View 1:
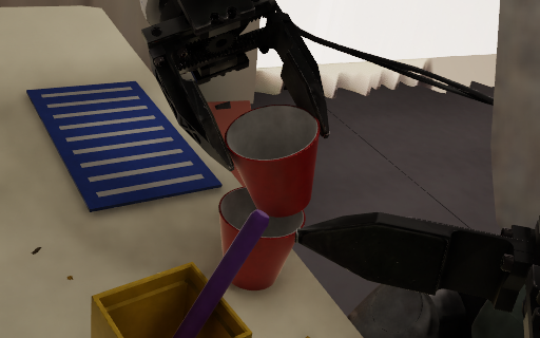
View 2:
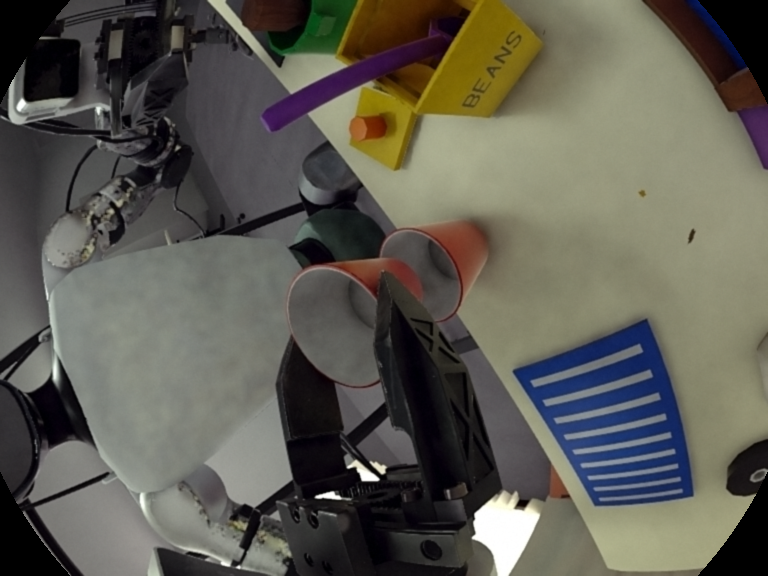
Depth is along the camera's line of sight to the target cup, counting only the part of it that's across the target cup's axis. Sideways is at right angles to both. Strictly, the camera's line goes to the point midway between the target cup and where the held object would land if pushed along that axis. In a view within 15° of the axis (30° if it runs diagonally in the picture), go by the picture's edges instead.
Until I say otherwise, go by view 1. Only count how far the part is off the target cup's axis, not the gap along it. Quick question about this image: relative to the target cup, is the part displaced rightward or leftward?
It's displaced rightward.

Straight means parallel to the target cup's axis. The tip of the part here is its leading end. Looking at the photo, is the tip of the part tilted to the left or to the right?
To the right.

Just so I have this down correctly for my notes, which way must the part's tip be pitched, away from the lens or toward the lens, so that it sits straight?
Toward

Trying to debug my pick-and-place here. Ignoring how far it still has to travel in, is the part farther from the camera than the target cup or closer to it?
Farther

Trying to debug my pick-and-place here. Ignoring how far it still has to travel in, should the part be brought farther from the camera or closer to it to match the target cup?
Closer

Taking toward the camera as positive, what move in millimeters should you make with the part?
4 mm
